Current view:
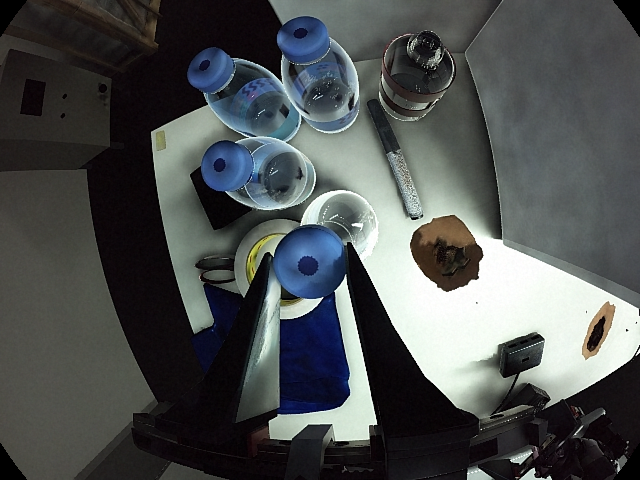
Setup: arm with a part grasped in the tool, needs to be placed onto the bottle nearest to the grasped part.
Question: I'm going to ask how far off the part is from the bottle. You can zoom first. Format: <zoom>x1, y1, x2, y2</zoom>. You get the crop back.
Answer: <zoom>270, 180, 400, 310</zoom>
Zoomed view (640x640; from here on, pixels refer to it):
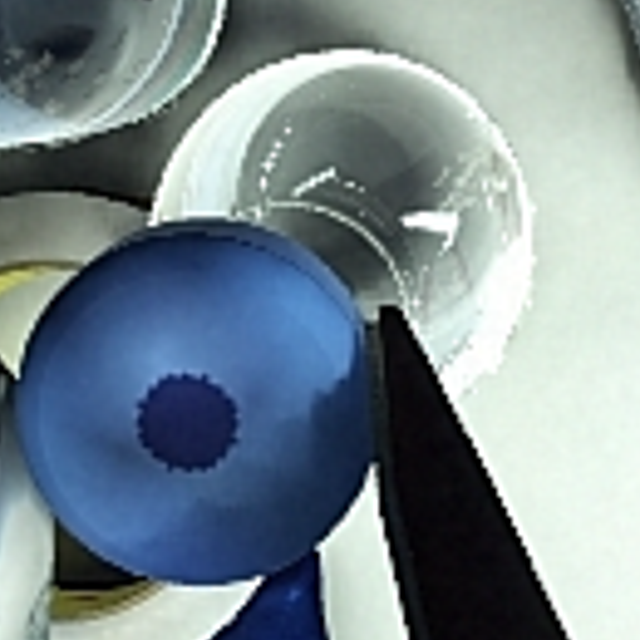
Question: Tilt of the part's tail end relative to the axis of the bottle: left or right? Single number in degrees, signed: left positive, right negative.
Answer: -4
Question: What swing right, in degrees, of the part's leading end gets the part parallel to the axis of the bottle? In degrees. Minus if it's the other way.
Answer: 4
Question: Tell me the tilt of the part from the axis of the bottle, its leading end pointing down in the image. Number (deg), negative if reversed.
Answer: -2
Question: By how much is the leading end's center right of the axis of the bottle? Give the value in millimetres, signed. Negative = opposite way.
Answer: -3.8
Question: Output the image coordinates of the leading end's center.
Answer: x=208, y=384
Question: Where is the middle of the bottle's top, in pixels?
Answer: x=299, y=307
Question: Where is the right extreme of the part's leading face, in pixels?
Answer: x=379, y=387
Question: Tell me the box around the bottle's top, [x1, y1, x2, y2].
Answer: [171, 176, 430, 433]
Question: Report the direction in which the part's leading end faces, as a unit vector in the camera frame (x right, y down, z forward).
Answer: [0.10, -0.20, 0.97]
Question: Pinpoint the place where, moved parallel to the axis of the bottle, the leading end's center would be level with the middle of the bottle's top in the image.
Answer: x=268, y=309
